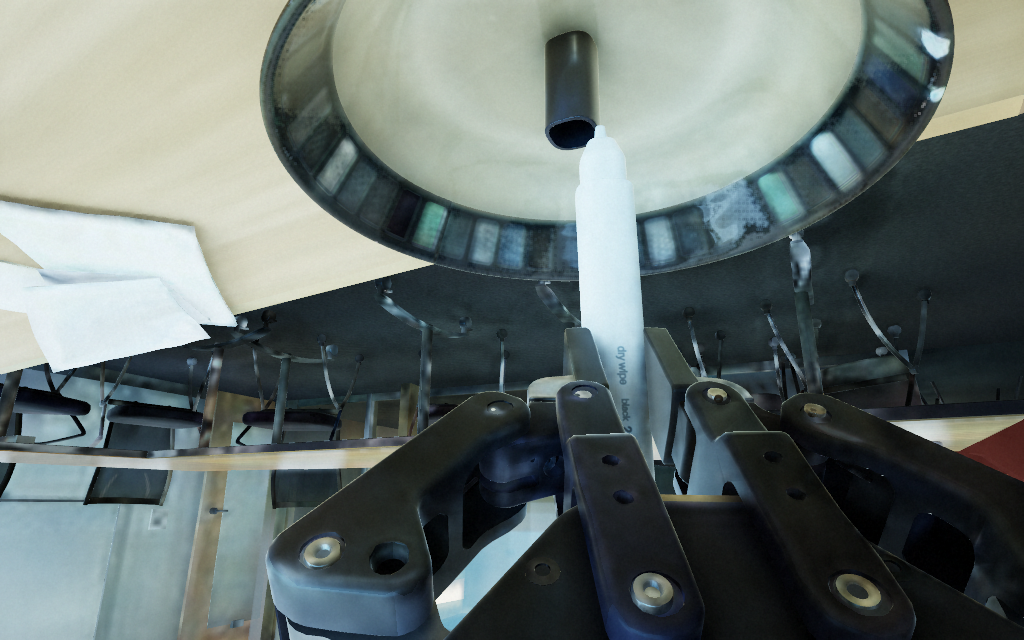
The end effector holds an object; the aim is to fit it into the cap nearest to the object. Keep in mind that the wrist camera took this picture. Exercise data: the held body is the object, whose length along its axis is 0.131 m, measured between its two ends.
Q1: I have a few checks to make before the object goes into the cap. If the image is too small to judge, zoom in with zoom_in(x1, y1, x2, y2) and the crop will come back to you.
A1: zoom_in(550, 80, 720, 250)
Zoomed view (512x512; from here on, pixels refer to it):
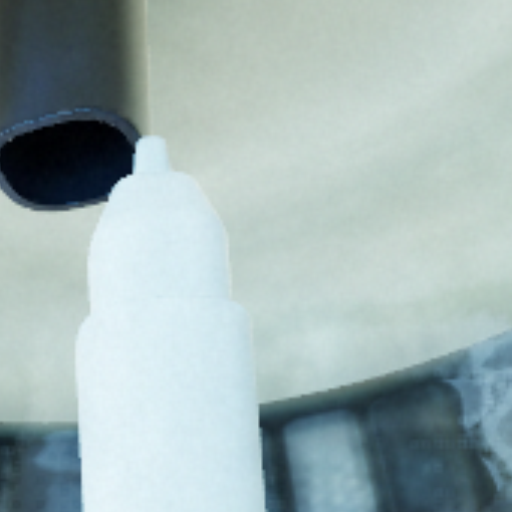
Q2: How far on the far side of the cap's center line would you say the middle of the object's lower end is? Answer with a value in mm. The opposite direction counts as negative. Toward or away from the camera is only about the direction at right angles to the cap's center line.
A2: -3.6
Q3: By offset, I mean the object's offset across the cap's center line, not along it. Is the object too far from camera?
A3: No
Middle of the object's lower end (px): (150, 140)
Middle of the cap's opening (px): (68, 163)
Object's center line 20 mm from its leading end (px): (159, 299)
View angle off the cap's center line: 55°
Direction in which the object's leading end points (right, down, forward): [0.00, -0.95, 0.32]
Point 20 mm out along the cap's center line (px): (73, 321)
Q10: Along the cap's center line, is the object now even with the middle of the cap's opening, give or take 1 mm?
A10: Yes
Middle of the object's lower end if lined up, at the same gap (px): (68, 166)
